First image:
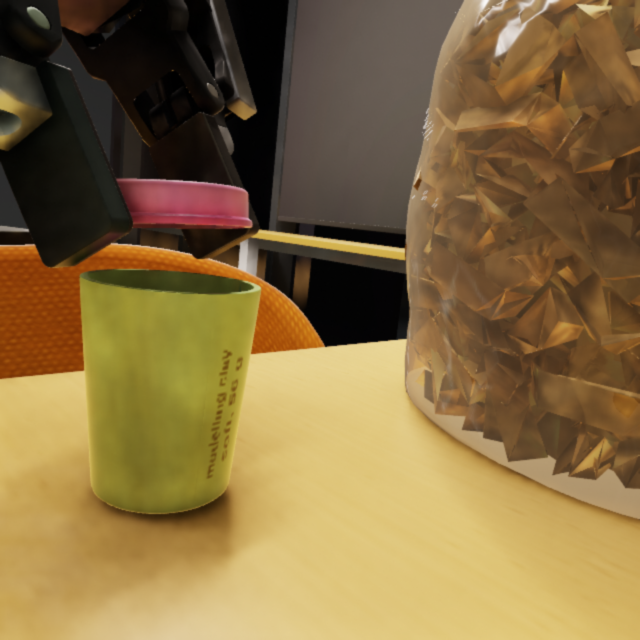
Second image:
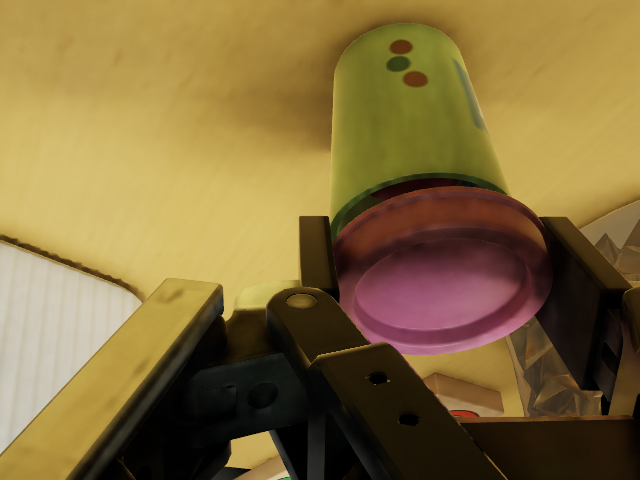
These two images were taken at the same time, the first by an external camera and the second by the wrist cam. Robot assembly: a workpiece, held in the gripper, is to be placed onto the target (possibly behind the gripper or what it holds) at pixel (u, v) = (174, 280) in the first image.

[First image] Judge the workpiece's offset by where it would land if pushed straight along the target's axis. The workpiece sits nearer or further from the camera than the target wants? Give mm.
Further, 4 mm.

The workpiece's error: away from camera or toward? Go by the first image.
Away from the camera.

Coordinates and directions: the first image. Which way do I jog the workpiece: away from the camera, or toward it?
toward

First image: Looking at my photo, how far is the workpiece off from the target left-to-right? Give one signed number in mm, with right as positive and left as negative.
-5 mm

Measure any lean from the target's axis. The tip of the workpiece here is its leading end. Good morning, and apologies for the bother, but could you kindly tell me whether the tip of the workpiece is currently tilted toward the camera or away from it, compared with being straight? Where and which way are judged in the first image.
Toward

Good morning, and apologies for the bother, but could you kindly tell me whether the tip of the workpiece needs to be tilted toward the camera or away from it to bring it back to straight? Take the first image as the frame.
Away

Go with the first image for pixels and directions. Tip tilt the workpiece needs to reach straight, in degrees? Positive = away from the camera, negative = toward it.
+3°

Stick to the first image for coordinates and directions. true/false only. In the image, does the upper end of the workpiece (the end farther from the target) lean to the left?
true
